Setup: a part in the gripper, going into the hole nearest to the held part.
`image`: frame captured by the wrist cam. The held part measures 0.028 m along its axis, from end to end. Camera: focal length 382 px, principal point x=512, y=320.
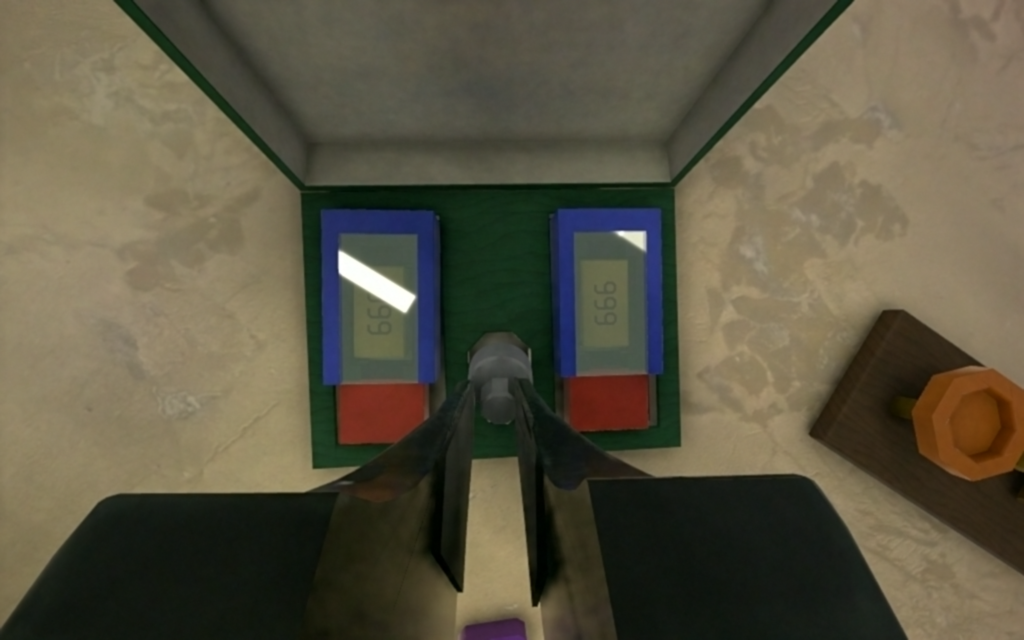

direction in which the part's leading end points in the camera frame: [-0.02, -0.42, 0.91]
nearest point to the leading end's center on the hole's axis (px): x=501, y=368
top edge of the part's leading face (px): x=500, y=341
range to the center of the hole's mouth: 17.8 cm
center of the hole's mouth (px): x=499, y=363

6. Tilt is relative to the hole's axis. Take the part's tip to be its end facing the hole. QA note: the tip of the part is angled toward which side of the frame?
Right

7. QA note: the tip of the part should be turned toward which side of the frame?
Left
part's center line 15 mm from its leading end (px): x=500, y=389
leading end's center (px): x=500, y=368
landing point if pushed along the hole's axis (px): x=499, y=364

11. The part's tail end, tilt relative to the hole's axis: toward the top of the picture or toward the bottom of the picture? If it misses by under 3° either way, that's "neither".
down

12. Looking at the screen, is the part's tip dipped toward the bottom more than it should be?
No
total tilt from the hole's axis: 24°
